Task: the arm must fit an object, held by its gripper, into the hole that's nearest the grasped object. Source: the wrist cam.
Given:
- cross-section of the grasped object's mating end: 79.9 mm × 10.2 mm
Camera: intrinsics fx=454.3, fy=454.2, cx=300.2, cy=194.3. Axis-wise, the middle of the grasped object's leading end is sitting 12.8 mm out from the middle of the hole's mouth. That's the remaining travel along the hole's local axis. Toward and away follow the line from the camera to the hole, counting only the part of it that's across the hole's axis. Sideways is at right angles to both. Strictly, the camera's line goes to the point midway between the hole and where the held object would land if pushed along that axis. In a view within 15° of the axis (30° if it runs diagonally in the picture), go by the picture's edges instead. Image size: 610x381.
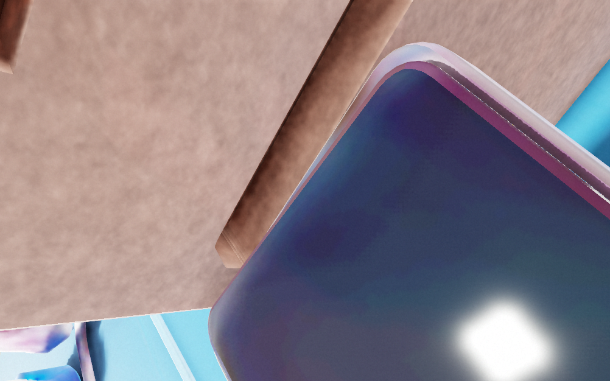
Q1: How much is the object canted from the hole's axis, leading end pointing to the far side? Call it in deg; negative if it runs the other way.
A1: -5
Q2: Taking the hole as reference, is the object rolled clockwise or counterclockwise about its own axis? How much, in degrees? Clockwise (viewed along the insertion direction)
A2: 2 degrees counterclockwise
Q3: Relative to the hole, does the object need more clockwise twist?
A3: Yes.
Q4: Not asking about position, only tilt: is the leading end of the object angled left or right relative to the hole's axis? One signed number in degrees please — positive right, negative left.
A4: 3
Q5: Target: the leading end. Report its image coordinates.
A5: (287, 205)
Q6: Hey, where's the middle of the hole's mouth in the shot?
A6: (311, 123)
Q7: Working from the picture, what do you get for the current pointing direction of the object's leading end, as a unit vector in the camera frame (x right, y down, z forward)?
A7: [-0.53, -0.68, 0.51]
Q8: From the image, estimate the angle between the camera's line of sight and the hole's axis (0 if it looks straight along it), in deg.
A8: 48
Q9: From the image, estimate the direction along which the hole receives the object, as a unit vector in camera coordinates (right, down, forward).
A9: [-0.54, -0.60, 0.59]
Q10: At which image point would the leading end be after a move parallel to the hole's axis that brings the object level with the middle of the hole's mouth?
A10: (256, 167)
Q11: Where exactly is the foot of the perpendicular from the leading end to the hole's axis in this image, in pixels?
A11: (346, 156)
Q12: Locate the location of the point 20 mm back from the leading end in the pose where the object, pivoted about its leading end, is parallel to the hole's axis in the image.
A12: (348, 277)
